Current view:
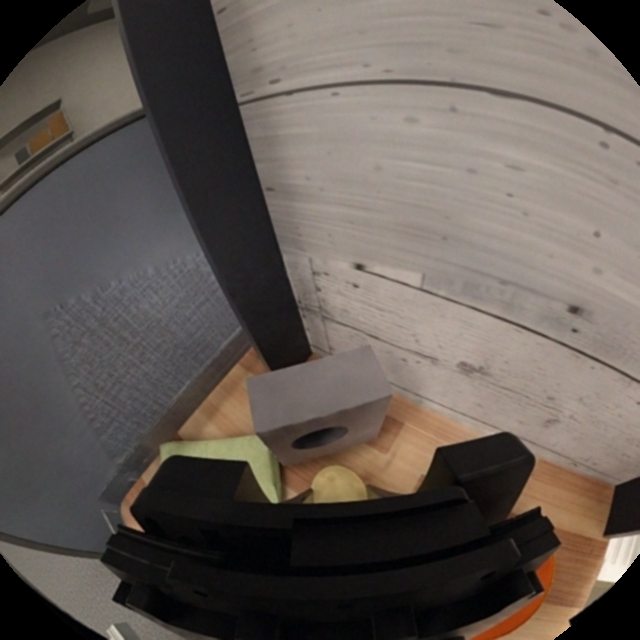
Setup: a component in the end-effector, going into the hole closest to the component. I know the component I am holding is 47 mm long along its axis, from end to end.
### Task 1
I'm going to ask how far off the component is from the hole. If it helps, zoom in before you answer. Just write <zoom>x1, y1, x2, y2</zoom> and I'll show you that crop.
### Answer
<zoom>280, 410, 390, 520</zoom>
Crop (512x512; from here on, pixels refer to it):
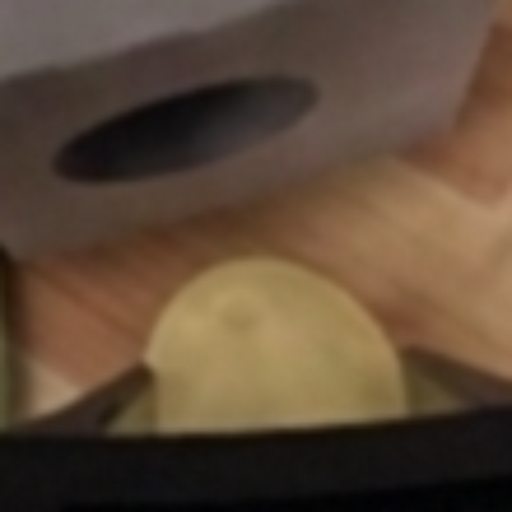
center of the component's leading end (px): (225, 263)
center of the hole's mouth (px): (187, 134)
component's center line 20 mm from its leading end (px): (274, 408)
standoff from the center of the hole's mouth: 18 mm
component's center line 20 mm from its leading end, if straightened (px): (274, 408)
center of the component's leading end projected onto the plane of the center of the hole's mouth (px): (186, 141)

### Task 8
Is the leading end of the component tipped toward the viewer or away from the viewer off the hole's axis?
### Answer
toward

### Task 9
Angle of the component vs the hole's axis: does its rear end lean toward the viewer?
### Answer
no

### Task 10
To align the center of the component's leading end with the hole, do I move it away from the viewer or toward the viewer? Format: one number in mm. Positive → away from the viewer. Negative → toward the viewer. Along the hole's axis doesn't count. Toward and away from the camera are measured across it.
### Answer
-3
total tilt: 6 degrees
